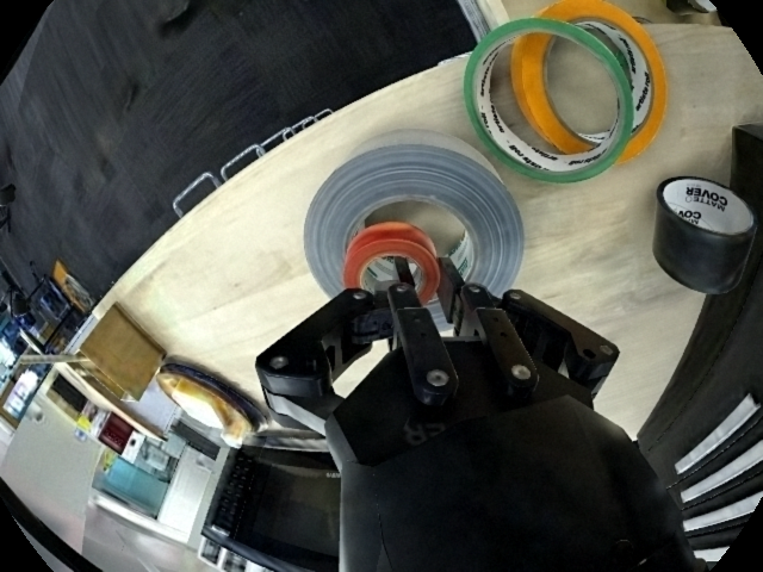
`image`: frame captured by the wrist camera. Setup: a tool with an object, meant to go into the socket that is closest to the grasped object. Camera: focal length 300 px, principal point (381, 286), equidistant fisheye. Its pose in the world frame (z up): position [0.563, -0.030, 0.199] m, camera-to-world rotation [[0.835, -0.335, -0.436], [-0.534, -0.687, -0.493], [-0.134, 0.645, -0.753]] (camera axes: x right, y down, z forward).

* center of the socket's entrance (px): (411, 257)
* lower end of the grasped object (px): (391, 261)
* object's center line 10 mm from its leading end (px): (392, 271)
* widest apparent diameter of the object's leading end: 90 px
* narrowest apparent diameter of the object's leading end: 74 px
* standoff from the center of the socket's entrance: 5.7 mm
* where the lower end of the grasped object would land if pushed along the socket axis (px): (392, 256)

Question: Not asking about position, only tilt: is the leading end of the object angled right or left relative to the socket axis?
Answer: left

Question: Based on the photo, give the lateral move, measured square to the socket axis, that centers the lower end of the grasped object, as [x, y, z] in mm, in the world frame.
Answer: [10.0, -6.4, 0.0]

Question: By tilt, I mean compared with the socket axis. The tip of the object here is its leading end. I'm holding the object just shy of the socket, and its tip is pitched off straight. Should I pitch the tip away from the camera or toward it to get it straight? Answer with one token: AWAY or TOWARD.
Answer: TOWARD

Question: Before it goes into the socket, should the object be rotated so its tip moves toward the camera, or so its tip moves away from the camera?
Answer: It should be rotated so its tip moves toward the camera.

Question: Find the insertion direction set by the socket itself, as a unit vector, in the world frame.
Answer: [0.00, 0.00, -1.00]

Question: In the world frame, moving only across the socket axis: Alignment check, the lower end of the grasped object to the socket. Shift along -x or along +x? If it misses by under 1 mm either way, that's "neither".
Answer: +x

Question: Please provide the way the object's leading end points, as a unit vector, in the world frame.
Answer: [-0.15, 0.06, -0.99]

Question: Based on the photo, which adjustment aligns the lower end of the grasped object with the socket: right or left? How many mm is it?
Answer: 11.8 mm right

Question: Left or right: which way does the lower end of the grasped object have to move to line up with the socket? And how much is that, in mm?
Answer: 11.8 mm right
